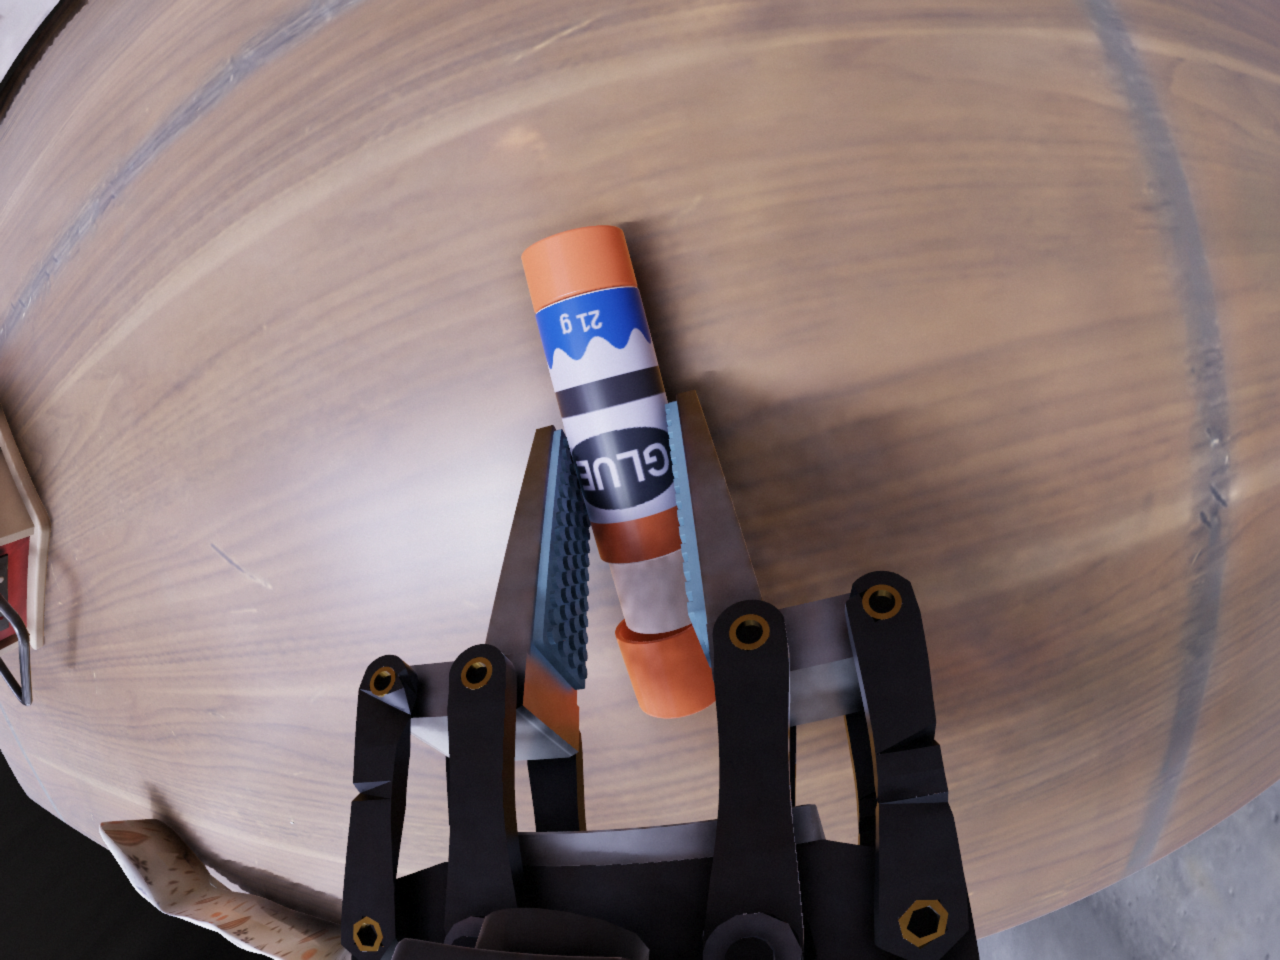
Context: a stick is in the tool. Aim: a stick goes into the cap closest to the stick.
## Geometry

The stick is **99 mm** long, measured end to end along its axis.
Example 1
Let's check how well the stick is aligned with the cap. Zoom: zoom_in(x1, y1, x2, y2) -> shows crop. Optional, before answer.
zoom_in(410, 350, 900, 840)
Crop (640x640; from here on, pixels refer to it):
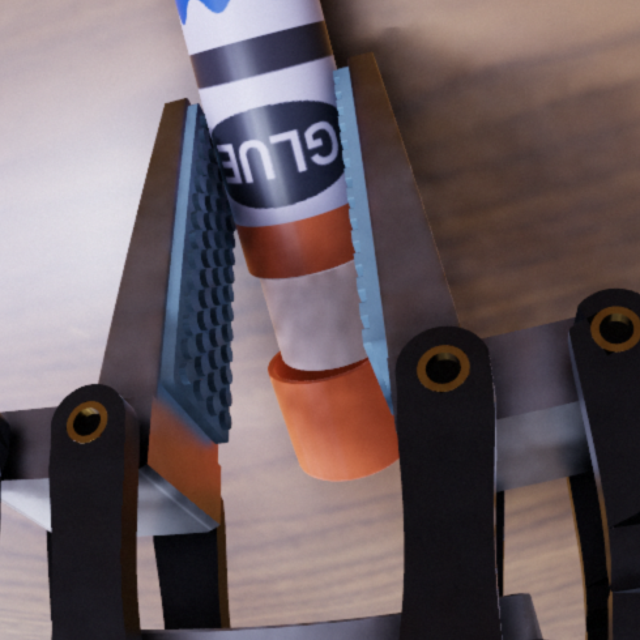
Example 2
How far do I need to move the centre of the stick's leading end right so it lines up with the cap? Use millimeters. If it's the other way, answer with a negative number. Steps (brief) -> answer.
Leading end at (336, 343), cap at (327, 352)
Gap along the axis ≈ 2.3 mm
Pushed straight in, it lands at (339, 353)
Its miss has a component of 11.0 px right
Scale that way ≈ 4.83 px/mm
Offset = 11.0 / 4.83 = 2.3 mm
=> -2.3
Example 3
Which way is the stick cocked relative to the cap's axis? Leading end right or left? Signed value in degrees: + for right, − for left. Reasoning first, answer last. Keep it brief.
Leading end at (336, 343)
50 mm back along its center line: (274, 105)
If it were straight, that would be at (269, 107)
The difference has a component of 5.4 px right
At about 5.27 px/mm, that's 5.4 / 5.27 = 1.0 mm
Its rear end leans asin(1.0 / 50) = 1° that way, so its leading end points left
=> -1
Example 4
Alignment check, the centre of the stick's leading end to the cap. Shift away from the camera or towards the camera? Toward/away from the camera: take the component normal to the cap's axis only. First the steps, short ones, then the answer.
Leading end at (336, 343), cap at (327, 352)
Gap along the axis ≈ 2.3 mm
Pushed straight in, it lands at (339, 353)
Its miss has a component of 3.9 px towards the camera
Scale that way ≈ 1.91 px/mm
Offset = 3.9 / 1.91 = 2.0 mm
=> Away
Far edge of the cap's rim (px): (322, 332)
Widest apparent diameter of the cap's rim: 113 px
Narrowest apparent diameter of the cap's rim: 44 px
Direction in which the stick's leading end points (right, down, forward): [0.25, 0.95, 0.17]
